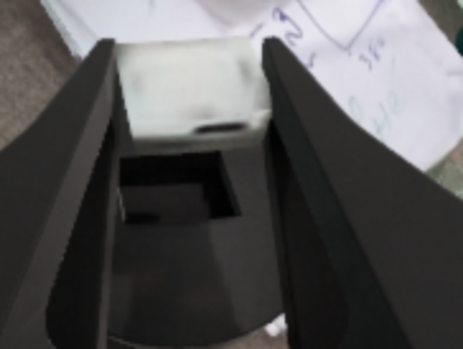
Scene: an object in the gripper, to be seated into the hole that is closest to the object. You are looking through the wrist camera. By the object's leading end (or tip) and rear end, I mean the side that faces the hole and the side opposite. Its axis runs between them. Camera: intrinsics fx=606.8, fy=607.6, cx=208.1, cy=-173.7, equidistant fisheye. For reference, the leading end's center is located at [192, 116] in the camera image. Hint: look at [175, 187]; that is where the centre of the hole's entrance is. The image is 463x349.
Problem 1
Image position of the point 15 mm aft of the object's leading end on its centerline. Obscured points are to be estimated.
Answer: [192, 82]

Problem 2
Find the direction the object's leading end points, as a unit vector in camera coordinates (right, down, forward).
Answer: [-0.03, 0.78, 0.63]

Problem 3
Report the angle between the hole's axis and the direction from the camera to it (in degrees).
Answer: 18.3 degrees

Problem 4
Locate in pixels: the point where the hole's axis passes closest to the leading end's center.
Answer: [171, 141]

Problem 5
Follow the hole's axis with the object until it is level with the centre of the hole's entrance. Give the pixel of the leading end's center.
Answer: [192, 166]

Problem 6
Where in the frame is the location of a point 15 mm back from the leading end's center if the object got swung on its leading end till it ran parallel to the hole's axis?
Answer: [192, 81]

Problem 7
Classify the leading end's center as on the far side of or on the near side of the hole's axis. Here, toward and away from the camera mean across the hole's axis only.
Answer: far side

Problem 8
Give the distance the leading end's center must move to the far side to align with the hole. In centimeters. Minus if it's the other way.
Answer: -0.54

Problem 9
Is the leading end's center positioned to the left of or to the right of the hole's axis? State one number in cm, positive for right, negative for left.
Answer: 0.42

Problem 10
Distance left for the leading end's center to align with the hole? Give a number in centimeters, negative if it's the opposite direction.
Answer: 0.42
